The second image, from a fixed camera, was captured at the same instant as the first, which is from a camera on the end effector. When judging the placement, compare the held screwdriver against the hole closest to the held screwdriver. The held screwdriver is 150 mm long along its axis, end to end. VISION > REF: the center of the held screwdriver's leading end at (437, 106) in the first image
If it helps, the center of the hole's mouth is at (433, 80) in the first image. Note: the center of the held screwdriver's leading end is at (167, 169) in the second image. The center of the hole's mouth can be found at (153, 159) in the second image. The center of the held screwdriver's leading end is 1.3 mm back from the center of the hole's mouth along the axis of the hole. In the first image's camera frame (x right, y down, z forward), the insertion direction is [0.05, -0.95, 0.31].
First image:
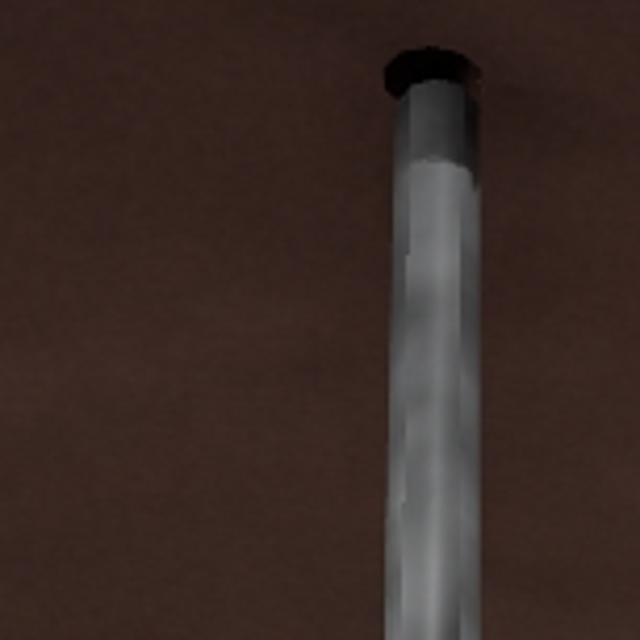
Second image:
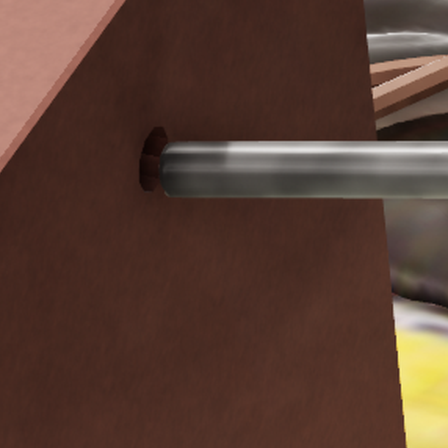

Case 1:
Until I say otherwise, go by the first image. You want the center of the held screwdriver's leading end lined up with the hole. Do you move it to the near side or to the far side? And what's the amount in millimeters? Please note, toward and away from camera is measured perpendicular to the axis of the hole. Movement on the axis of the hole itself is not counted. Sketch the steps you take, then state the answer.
The first image: leading end at (437, 106), hole at (433, 80)
The second image: leading end at (167, 169), hole at (153, 159)
Let g be the gap along the axis, d the offset away from the first image's camera, and s the offset to the right in the first image
s ≈ 0.4 mm
In the first image it looks 1.5 mm out along the axis: 0.8 g + 0.6 d = 1.5
In the second image it looks 0.6 mm across the axis (down is positive): 0.94 d - 0.35 s = 0.6
Solving: g = 1.3 mm, d = 0.8 mm
Answer: near side, 0.8 mm

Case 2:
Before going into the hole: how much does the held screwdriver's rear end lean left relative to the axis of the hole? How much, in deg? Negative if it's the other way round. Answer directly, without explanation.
-2

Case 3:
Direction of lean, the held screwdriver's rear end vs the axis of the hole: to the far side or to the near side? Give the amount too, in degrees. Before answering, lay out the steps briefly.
Leading end at (437, 106)
30 mm back along its center line: (434, 505)
If it were straight, that would be at (409, 559)
The difference has a component of 46.9 px to the near side
At about 8.52 px/mm, that's 46.9 / 8.52 = 5.5 mm
Its rear end leans asin(5.5 / 30) = 11° that way, so its leading end points to the far side
Answer: near side, 11 degrees
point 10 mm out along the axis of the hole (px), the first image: (424, 224)
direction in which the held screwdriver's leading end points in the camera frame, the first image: [0.01, -0.88, 0.48]
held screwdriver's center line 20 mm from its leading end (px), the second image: (375, 169)
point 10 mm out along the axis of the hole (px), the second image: (255, 180)
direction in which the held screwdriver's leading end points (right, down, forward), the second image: [-0.91, -0.02, 0.42]
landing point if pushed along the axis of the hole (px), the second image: (154, 167)
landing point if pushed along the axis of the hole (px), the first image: (438, 89)
